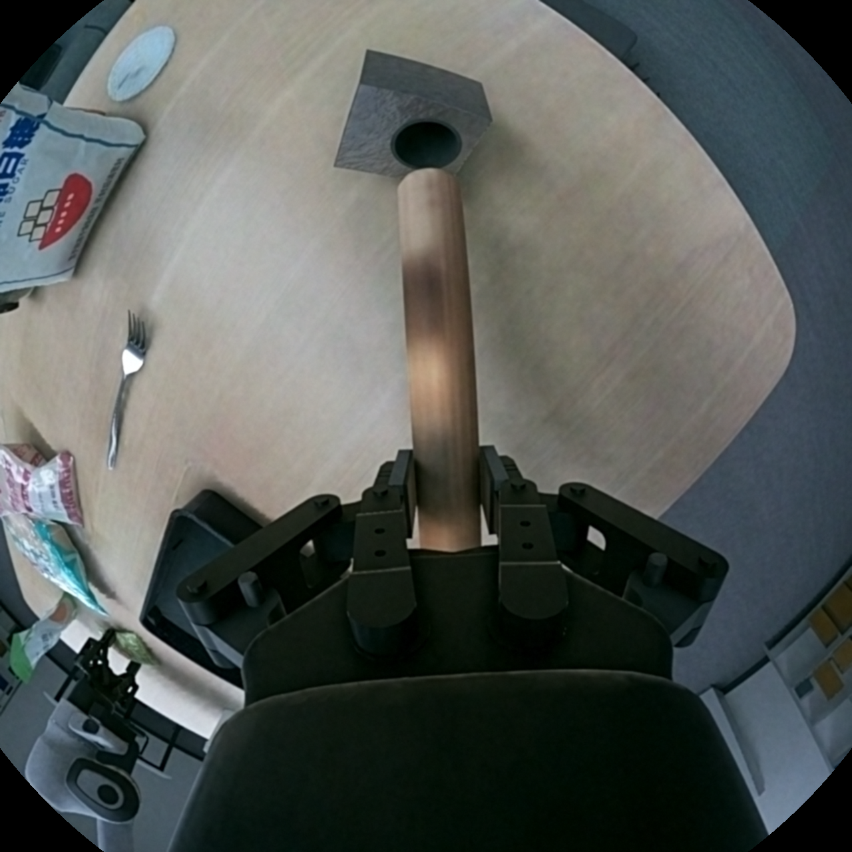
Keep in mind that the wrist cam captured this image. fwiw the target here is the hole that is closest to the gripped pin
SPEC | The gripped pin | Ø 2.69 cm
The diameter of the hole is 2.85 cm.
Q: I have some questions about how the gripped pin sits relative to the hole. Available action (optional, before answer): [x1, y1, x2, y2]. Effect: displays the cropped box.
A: [260, 50, 560, 350]
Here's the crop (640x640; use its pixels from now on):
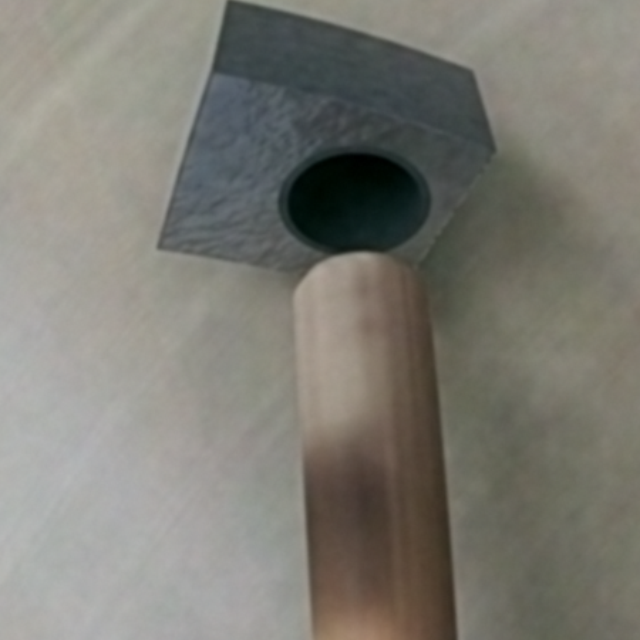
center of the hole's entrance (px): [354, 204]
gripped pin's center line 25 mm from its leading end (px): [368, 386]
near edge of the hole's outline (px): [351, 152]
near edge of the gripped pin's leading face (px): [358, 249]
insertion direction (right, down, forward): [-0.03, -0.99, 0.16]
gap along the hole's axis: 20.6 mm
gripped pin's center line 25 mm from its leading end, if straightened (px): [364, 366]
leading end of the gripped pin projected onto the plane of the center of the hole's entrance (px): [356, 220]
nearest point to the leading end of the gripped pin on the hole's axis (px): [357, 262]

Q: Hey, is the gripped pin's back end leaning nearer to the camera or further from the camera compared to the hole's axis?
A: further

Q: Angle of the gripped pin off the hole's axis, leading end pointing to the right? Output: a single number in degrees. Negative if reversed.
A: -1.2

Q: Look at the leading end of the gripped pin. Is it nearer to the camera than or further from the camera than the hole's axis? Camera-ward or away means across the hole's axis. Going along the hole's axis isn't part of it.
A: further

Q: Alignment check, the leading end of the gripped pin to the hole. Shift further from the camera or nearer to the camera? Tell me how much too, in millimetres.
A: 5.0 mm nearer
